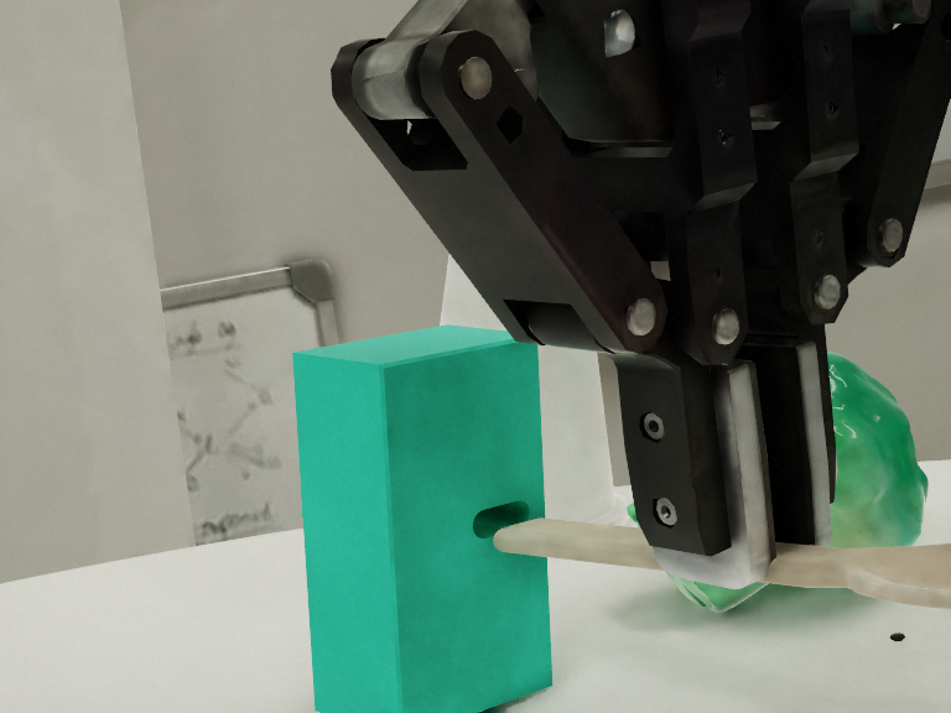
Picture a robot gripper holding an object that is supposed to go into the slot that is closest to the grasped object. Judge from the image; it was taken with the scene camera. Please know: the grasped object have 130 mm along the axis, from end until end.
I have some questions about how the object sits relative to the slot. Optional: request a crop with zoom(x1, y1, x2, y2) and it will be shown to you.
zoom(380, 370, 660, 650)
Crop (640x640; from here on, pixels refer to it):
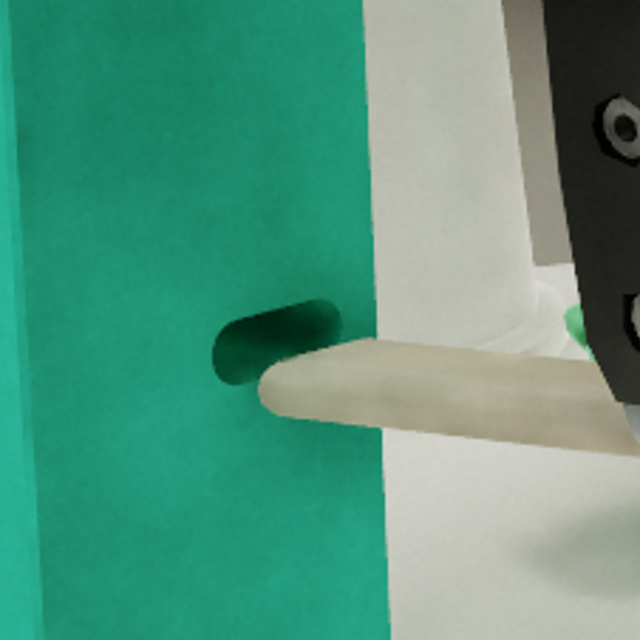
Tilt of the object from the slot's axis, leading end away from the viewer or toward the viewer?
Away
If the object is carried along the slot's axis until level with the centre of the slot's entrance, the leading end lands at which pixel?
[299, 372]
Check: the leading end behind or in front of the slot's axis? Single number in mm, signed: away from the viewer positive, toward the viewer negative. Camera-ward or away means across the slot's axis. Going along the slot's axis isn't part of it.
3.2
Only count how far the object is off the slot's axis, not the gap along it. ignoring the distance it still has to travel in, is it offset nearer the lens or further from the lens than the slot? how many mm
further from the lens, 3.2 mm
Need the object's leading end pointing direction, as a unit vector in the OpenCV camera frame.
[-0.65, 0.00, 0.76]
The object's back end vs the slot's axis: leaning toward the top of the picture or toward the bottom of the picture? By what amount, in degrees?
4.5° up
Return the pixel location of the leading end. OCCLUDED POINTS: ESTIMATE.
[316, 376]
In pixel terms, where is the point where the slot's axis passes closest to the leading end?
[295, 345]
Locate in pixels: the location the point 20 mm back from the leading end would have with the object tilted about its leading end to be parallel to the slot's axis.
[492, 413]
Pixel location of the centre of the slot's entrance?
[277, 341]
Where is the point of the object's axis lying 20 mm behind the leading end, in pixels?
[484, 391]
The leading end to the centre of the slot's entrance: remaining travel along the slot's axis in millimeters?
2.1 mm
